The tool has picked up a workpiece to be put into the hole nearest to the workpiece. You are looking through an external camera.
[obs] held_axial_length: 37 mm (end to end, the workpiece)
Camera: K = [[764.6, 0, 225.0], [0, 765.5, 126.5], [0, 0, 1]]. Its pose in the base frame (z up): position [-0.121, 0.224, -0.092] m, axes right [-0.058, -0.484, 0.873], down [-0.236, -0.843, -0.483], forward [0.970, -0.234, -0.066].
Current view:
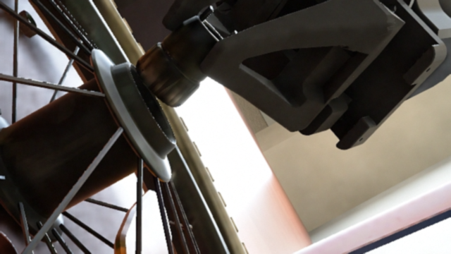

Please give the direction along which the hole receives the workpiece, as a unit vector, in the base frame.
[0.00, 0.00, -1.00]
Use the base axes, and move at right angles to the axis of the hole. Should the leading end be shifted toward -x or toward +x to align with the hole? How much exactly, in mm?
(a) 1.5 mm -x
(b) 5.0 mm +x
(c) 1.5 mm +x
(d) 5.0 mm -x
b
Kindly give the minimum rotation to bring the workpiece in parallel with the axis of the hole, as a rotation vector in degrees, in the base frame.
[15, 5, 0]
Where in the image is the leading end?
[155, 87]
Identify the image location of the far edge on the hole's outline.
[157, 100]
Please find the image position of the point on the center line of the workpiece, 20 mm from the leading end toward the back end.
[192, 51]
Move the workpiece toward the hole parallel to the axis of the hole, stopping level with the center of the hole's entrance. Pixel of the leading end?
[144, 93]
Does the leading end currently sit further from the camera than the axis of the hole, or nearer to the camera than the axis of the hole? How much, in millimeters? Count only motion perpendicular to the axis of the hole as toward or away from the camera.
Can't tell exactly from this view: somewhere between 13.0 mm nearer and 0.0 mm. I'd look again from closer, or from another side.
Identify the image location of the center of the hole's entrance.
[152, 103]
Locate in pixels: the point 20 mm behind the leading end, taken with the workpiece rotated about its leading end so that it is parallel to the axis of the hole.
[200, 61]
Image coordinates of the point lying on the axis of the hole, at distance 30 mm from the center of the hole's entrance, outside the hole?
[219, 66]
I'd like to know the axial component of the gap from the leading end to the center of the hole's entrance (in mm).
4.8
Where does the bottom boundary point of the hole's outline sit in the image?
[174, 142]
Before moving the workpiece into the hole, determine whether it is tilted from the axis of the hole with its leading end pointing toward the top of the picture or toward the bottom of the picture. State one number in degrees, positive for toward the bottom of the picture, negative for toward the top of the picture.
+14
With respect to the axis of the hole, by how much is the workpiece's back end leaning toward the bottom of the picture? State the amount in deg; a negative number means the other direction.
-14
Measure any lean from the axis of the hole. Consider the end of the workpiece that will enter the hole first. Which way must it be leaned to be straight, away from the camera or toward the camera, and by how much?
Toward the camera, 8°
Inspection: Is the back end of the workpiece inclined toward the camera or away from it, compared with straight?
The back end is inclined 8° toward the camera.
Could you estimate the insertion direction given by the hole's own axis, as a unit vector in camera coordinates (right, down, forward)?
[-0.87, 0.48, 0.07]
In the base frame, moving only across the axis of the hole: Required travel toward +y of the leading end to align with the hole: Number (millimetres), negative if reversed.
-6.0
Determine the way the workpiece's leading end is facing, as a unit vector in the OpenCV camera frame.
[-0.72, 0.66, 0.21]
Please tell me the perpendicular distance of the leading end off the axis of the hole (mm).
7.8
